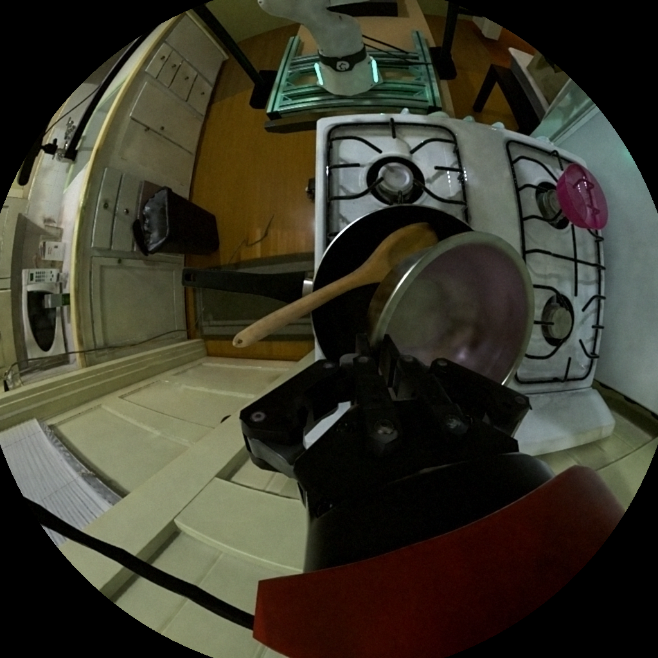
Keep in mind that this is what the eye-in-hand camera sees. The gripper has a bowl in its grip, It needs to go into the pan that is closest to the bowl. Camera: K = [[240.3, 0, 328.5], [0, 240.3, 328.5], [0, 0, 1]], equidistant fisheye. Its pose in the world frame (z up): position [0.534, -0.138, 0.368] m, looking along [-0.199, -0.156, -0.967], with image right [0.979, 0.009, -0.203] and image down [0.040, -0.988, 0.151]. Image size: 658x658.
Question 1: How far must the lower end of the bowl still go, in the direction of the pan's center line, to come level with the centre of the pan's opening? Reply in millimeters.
Can't tell exactly from nearly end-on: roughly 22 to 53 mm. A look from the side would help.

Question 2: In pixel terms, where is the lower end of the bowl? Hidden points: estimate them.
(418, 314)

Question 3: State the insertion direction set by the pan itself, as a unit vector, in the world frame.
[0.00, 0.00, -1.00]

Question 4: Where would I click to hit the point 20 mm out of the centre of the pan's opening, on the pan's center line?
(418, 309)

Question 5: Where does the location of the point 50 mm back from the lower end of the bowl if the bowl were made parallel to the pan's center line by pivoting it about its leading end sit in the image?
(427, 319)

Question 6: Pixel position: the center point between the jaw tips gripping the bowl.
(371, 346)

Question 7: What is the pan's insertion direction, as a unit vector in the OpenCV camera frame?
[0.20, -0.15, 0.97]

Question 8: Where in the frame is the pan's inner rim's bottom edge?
(407, 405)

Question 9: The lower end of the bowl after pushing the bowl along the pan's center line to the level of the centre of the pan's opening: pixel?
(413, 311)

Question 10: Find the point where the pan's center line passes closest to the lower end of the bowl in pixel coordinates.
(420, 310)

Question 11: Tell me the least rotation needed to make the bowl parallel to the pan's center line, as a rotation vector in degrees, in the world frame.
[-12, -22, 0]

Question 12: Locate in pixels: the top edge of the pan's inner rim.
(413, 206)

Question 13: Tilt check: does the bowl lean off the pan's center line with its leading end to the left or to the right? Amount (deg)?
left, 22 degrees

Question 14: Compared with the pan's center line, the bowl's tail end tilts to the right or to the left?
right

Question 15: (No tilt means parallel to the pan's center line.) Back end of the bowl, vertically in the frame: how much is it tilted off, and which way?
12°, down

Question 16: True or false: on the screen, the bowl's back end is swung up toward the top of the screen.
False

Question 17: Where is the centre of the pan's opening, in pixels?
(415, 308)

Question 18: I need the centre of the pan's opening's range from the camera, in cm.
30.1 cm
